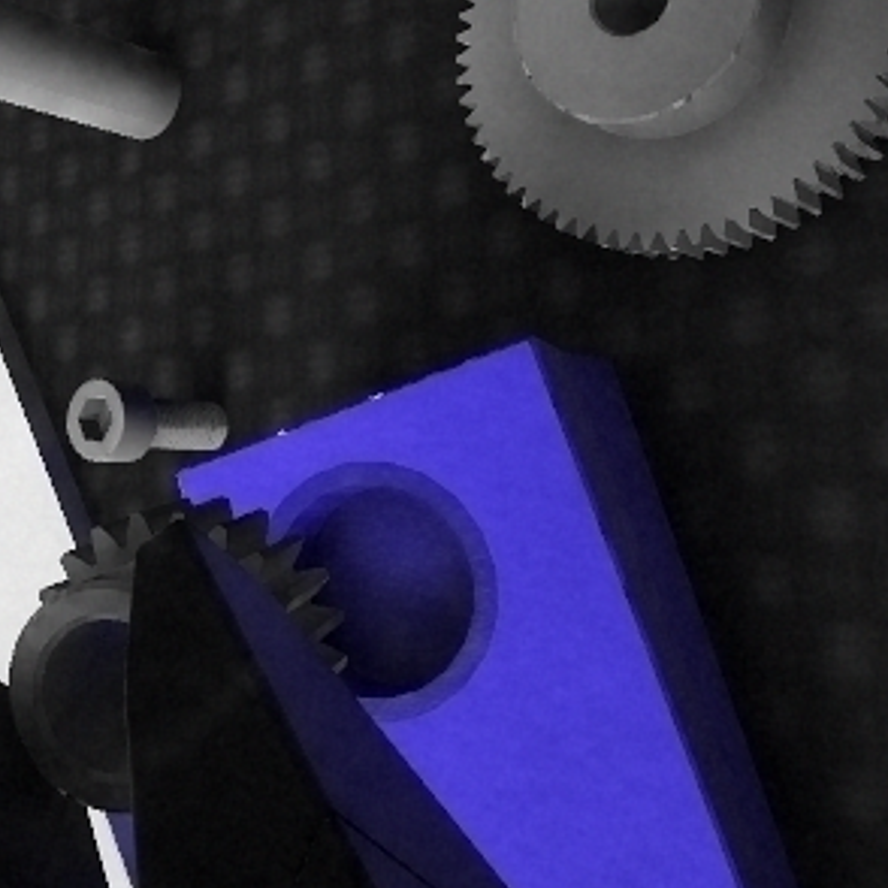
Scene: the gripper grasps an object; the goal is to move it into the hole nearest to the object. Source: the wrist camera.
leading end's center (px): (211, 635)
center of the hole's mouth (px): (370, 589)
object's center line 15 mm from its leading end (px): (139, 678)
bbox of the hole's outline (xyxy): [272, 483, 474, 698]
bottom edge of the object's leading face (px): (247, 773)
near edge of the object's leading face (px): (341, 605)
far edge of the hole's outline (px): (274, 611)
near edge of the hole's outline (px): (471, 566)
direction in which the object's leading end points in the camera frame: [0.34, 0.03, 0.94]
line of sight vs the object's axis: 23 deg
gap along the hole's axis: 57.1 mm
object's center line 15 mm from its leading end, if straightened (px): (127, 654)
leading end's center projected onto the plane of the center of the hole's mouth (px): (405, 589)
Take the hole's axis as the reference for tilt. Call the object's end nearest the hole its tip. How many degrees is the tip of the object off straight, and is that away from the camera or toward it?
2°, away from the camera
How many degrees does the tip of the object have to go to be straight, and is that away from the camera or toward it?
2°, toward the camera
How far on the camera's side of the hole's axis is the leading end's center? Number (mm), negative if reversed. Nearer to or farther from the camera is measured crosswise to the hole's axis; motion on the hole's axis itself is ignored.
4.3
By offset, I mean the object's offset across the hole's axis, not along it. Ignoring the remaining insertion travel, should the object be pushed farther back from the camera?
Yes.
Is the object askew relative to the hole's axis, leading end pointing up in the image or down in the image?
up
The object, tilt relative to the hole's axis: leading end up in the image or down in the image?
up
